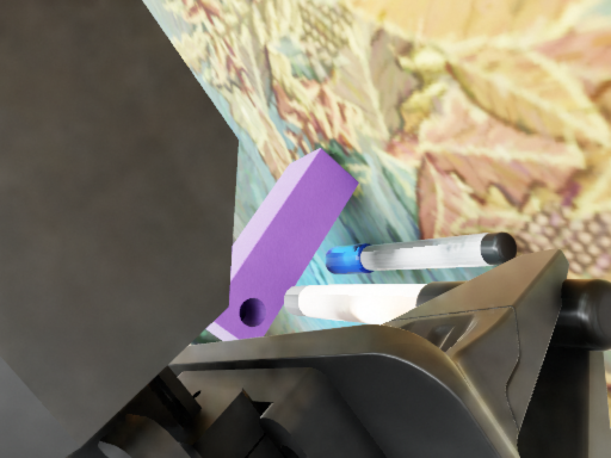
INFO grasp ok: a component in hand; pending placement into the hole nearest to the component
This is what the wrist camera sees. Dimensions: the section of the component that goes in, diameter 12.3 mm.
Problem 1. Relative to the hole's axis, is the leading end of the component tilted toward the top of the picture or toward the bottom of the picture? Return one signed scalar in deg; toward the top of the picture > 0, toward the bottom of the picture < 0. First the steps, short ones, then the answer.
Leading end at (295, 300)
50 mm back along its center line: (362, 303)
If it were straight, that would be at (363, 300)
The difference has a component of 2.6 px toward the bottom of the picture
At about 3.11 px/mm, that's 2.6 / 3.11 = 0.8 mm
Its back end leans asin(0.8 / 50) = 1° that way, so its leading end points toward the top of the picture
=> 1
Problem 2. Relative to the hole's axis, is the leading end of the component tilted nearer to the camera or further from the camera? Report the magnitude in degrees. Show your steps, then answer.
Leading end at (295, 300)
50 mm back along its center line: (362, 303)
If it were straight, that would be at (363, 300)
The difference has a component of 0.7 px nearer to the camera
At about 2.59 px/mm, that's 0.7 / 2.59 = 0.3 mm
Its back end leans asin(0.3 / 50) = 0° that way
=> 0°
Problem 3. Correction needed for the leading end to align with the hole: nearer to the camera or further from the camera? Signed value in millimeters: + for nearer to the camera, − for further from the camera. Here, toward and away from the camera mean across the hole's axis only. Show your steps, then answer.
Leading end at (295, 300), hole at (252, 312)
Gap along the axis ≈ 32.5 mm
Pushed straight in, it lands at (264, 300)
Its miss has a component of 10.8 px further from the camera
Scale that way ≈ 2.02 px/mm
Offset = 10.8 / 2.02 = 5.3 mm
=> 5.3
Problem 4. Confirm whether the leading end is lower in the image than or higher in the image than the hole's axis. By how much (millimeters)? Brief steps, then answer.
Leading end at (295, 300), hole at (252, 312)
Gap along the axis ≈ 32.5 mm
Pushed straight in, it lands at (264, 300)
Its miss has a component of 12.7 px toward the top of the picture
Scale that way ≈ 2.2 px/mm
Offset = 12.7 / 2.2 = 5.8 mm
=> higher, 5.8 mm
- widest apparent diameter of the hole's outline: 29 px
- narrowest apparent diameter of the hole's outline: 27 px
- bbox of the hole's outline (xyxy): [239, 298, 266, 326]
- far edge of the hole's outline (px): (266, 312)
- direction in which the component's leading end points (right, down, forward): [-0.45, 0.10, 0.89]
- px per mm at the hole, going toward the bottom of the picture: 2.2
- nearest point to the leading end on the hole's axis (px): (282, 314)
